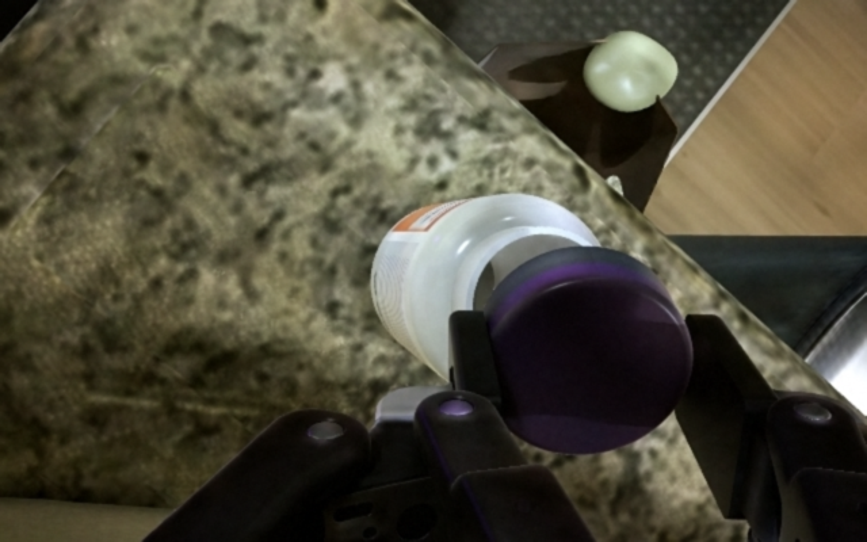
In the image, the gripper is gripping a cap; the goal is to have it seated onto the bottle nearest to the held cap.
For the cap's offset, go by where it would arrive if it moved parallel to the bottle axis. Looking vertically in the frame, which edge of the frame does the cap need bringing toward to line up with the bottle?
The top edge
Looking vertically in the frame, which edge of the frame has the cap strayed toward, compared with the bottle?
The bottom edge
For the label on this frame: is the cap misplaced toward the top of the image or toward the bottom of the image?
Bottom
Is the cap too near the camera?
No
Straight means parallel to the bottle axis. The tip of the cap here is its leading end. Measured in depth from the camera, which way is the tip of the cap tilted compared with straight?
Away from the camera
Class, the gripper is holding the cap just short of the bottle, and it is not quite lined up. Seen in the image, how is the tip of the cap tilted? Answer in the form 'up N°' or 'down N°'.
up 25.5°
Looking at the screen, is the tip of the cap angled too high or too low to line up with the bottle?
Too high
